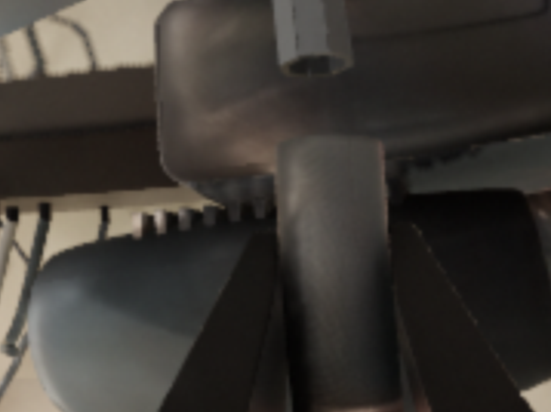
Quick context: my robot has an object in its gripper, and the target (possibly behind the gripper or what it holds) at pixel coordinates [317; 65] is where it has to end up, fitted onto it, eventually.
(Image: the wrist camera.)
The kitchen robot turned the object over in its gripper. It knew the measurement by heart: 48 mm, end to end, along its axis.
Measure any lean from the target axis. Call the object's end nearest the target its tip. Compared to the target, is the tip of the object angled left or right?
Right.

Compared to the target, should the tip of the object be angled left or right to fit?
Left.
